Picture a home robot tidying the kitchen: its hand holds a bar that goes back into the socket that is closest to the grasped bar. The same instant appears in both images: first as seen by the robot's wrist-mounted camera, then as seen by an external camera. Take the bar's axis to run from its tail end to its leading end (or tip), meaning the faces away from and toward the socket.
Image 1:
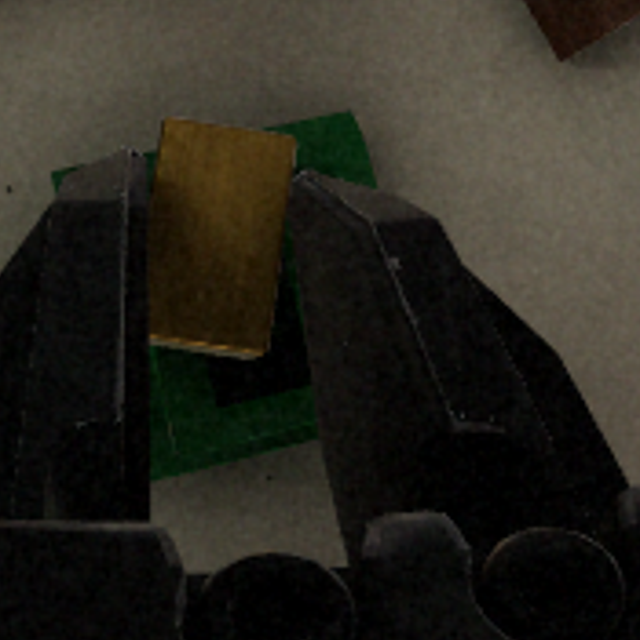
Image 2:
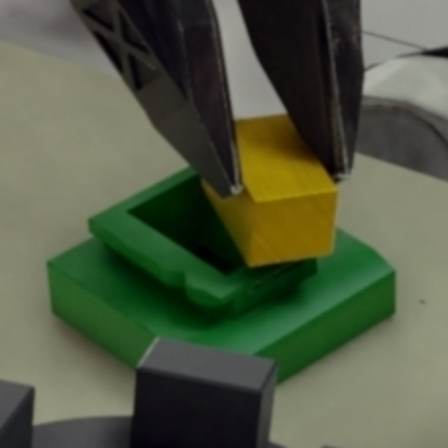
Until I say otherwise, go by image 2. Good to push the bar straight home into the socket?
No. Tilt the bar's tail end 6 deg left, pivoting on its leading end. Roll it 22 deg counterclockwise, as seen from its tail end. Shift the bar 10 mm left and 3 mm farther from the camera. Then guide it straight in.
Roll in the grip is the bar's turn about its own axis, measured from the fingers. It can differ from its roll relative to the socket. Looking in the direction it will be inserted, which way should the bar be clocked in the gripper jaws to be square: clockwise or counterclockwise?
Counterclockwise
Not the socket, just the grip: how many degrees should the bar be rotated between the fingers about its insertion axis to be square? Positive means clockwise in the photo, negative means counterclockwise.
-9°
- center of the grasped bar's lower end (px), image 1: x=207, y=250
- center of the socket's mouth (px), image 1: x=261, y=304
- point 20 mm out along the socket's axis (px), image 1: x=300, y=295
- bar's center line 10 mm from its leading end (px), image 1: x=212, y=238
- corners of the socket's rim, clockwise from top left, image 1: x=171, y=216, x=300, y=187, x=349, y=388, x=219, y=423
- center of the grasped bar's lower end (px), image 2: x=265, y=221
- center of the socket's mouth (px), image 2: x=211, y=222
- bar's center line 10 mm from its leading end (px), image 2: x=269, y=174
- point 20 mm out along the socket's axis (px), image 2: x=206, y=129
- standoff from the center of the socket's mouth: 2 mm
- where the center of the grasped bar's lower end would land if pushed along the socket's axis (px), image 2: x=265, y=229
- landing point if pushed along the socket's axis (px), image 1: x=205, y=252
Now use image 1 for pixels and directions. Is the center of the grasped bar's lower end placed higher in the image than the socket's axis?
yes
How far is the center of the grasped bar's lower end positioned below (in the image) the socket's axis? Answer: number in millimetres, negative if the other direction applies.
-7
